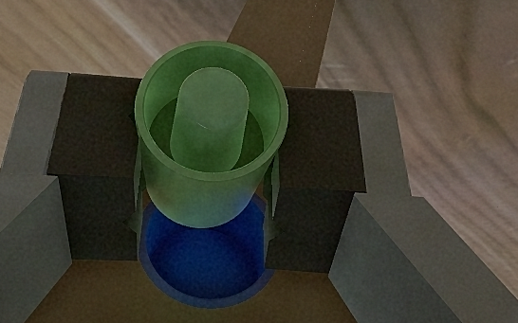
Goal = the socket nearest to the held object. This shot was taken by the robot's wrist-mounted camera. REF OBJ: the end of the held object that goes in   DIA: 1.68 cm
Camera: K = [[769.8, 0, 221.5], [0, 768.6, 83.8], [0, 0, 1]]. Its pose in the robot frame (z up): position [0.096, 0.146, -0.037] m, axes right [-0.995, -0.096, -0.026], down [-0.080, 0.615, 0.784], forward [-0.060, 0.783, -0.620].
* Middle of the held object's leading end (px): (200, 173)
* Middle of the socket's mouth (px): (209, 238)
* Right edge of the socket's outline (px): (271, 248)
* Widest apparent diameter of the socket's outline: 126 px
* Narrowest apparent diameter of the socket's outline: 114 px
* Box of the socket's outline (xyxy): [146, 183, 272, 298]
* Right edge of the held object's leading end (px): (256, 182)
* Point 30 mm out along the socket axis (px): (228, 132)
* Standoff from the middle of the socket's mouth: 18.8 mm
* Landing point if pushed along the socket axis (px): (191, 235)
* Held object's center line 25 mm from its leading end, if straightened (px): (216, 59)
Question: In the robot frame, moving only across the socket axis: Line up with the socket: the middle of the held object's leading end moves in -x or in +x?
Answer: -x
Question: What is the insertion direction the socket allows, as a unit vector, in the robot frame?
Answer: [0.00, 1.00, 0.00]
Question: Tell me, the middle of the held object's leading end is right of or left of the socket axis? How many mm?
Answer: Left, 2.8 mm
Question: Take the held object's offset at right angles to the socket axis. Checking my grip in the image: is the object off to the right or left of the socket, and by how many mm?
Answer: Left, 2.8 mm
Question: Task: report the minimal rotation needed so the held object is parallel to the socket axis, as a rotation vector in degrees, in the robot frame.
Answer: [14, 0, 0]
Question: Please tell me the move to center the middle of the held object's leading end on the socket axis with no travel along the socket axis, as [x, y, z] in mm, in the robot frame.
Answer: [-2.8, 0.0, 0.4]
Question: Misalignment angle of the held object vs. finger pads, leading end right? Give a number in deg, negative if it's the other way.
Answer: -2
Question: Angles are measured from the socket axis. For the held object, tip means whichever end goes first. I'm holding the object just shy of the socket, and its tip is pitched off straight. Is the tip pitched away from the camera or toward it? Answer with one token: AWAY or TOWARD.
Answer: AWAY
